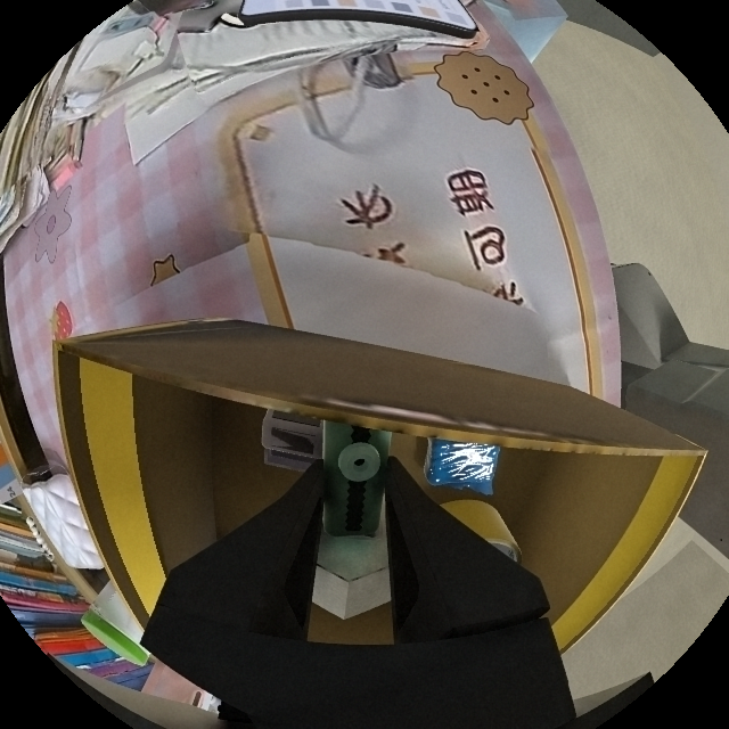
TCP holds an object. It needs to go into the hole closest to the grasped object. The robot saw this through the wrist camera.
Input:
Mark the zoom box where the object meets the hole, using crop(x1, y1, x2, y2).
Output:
crop(260, 380, 430, 550)
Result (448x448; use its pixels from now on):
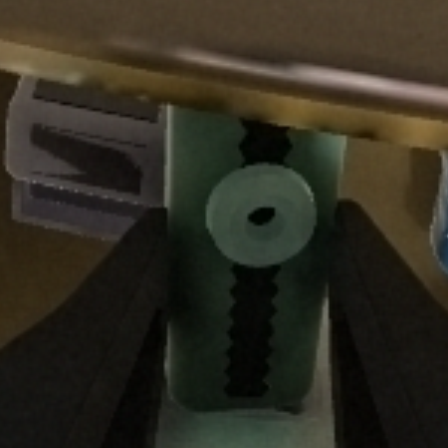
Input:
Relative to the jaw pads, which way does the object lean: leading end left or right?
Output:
left
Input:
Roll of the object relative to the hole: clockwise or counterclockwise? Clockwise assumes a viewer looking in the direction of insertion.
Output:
counterclockwise
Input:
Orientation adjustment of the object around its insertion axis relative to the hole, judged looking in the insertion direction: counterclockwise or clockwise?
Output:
clockwise
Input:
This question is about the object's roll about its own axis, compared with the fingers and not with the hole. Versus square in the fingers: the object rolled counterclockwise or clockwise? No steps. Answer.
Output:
counterclockwise
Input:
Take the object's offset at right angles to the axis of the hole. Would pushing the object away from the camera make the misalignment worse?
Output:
No
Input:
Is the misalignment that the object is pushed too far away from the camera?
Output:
No
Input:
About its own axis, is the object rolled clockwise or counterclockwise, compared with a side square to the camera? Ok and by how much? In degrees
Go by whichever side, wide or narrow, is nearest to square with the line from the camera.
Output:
12° counterclockwise
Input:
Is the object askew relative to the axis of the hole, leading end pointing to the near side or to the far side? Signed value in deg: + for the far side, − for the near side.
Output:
-1
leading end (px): [236, 392]
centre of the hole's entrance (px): [240, 383]
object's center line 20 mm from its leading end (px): [243, 299]
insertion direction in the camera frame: [-0.10, 0.98, 0.19]
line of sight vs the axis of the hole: 48°
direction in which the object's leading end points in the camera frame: [-0.08, 0.98, 0.18]
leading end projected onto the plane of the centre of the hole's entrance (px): [236, 393]
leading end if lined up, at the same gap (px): [240, 381]
